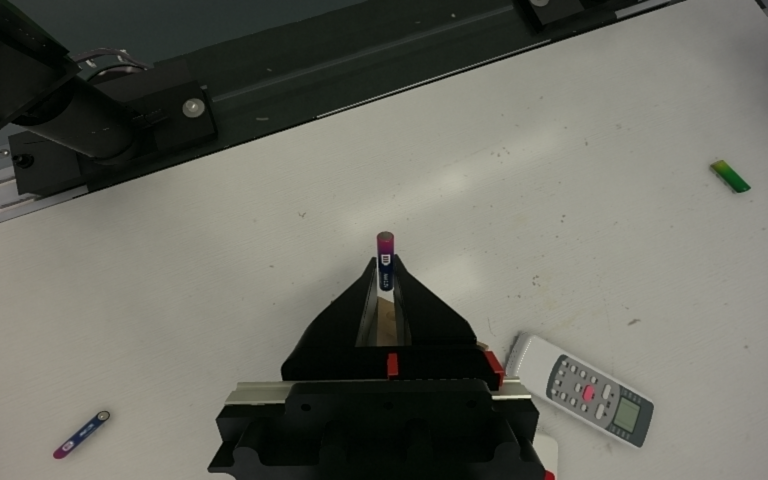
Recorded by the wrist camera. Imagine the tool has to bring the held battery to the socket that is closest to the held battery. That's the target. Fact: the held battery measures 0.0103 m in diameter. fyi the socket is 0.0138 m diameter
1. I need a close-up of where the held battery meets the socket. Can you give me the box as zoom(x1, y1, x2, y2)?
zoom(310, 210, 450, 350)
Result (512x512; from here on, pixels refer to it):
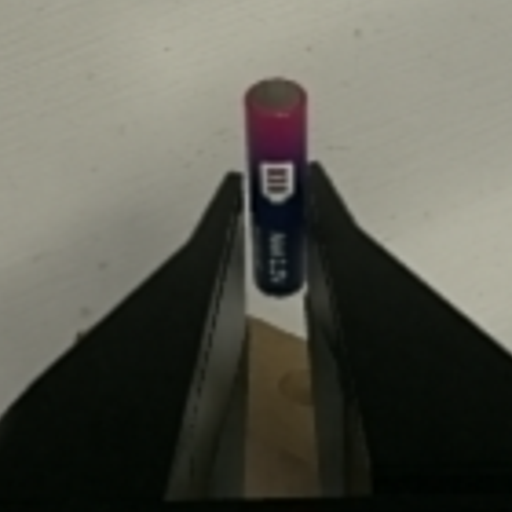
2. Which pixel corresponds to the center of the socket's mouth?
(313, 387)
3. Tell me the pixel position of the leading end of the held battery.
(280, 283)
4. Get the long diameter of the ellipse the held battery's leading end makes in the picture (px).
52 px
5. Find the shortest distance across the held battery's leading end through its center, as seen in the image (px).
40 px
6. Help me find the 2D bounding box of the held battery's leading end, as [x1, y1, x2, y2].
[254, 263, 306, 303]
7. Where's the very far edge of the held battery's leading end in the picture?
(281, 263)
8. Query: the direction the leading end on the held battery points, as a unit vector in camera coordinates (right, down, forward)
[0.02, 0.79, 0.62]
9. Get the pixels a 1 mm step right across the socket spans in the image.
5.2
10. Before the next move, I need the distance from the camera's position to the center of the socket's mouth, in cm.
17.1 cm
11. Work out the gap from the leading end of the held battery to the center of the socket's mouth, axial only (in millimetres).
20.8 mm
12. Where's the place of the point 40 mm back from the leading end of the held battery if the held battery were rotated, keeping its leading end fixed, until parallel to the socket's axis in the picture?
(295, 74)
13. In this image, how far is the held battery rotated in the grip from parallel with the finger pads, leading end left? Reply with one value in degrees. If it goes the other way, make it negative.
0
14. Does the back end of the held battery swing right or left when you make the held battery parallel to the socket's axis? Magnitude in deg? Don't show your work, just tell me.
right, 3 degrees
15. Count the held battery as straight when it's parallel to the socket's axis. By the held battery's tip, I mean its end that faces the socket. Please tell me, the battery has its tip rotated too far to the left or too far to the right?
Too far to the right.
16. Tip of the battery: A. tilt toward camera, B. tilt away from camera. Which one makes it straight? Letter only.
A
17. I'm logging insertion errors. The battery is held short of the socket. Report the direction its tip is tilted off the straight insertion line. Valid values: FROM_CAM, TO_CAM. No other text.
FROM_CAM
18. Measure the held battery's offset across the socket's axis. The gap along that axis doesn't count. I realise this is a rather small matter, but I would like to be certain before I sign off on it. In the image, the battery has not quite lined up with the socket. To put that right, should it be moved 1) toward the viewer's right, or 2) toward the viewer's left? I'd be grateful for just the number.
1
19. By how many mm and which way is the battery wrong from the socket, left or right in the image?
7.9 mm left
